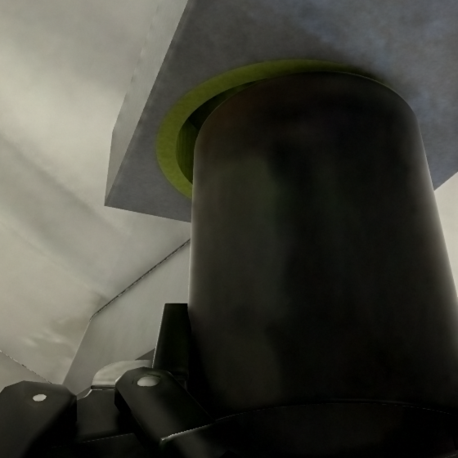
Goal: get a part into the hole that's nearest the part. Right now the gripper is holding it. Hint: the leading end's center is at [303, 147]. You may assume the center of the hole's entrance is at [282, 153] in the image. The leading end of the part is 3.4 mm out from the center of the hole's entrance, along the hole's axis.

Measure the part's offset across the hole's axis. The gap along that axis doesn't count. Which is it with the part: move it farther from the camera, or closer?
Move it farther from the camera, 6 mm.
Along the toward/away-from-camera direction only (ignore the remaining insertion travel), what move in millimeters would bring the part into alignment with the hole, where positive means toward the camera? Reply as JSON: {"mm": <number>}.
{"mm": -6}
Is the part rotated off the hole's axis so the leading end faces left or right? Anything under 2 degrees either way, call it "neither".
neither
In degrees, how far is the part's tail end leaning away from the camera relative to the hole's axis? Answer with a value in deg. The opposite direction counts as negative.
-1.4
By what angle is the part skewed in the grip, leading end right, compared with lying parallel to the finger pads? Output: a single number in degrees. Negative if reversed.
-0.2
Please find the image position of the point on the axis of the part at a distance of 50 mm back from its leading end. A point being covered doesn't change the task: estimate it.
[317, 305]
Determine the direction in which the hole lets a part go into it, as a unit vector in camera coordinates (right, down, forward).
[0.02, -0.87, 0.50]
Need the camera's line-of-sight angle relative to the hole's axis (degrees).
53.1 degrees
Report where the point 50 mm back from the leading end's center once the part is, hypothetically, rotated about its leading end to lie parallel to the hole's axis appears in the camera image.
[316, 307]
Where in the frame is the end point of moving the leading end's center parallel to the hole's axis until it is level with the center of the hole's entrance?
[302, 138]
